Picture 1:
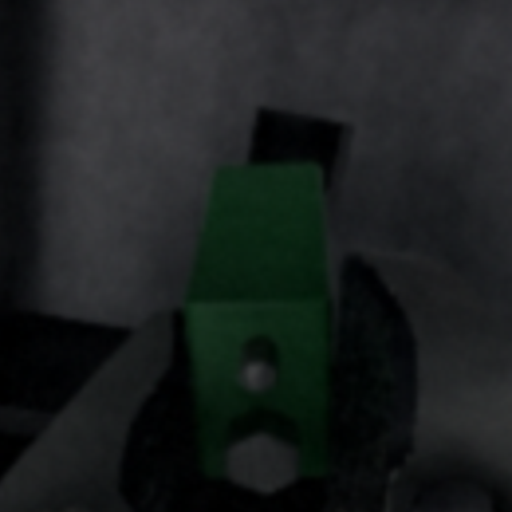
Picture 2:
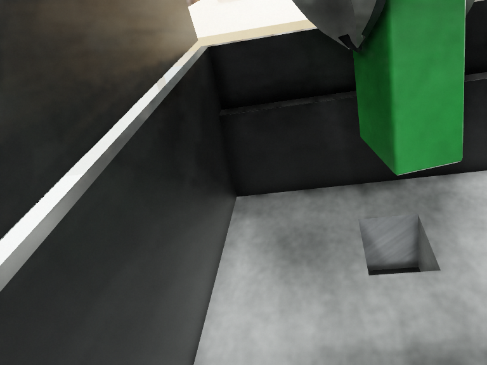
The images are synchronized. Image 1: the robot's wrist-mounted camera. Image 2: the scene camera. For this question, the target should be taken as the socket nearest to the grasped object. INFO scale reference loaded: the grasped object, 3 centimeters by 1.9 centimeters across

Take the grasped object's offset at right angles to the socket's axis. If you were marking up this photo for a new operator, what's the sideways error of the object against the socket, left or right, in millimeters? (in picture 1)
Left, 4 mm
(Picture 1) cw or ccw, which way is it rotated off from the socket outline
ccw
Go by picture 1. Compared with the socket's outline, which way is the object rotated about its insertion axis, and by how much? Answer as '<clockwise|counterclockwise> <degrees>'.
counterclockwise 12.2
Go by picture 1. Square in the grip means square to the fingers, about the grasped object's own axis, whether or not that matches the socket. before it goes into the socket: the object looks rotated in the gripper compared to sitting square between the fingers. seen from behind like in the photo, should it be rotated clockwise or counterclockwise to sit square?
clockwise
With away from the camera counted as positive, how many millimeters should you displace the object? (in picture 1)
3 mm
